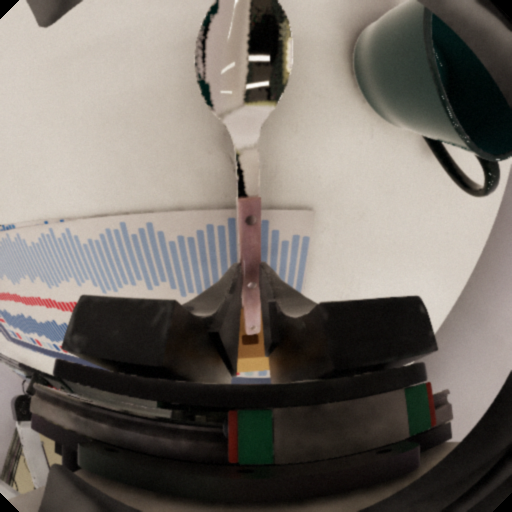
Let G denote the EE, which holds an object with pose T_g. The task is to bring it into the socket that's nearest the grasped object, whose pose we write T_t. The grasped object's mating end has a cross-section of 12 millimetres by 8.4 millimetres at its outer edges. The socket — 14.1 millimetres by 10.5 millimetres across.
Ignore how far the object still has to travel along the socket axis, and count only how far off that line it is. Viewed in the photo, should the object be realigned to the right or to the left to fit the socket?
Left

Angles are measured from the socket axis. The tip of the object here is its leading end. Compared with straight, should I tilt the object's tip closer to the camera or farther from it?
Closer to the camera.

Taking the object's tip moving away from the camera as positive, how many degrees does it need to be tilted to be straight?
-4°

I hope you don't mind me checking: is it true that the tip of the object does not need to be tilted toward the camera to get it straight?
No

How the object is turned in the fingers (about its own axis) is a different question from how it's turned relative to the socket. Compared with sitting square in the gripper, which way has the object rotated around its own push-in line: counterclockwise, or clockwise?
It has rotated counterclockwise, by 13 degrees.

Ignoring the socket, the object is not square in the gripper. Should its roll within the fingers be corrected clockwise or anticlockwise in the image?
Clockwise

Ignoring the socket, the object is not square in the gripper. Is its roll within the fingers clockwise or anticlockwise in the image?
Anticlockwise

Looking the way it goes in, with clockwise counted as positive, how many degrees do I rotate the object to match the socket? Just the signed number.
+8
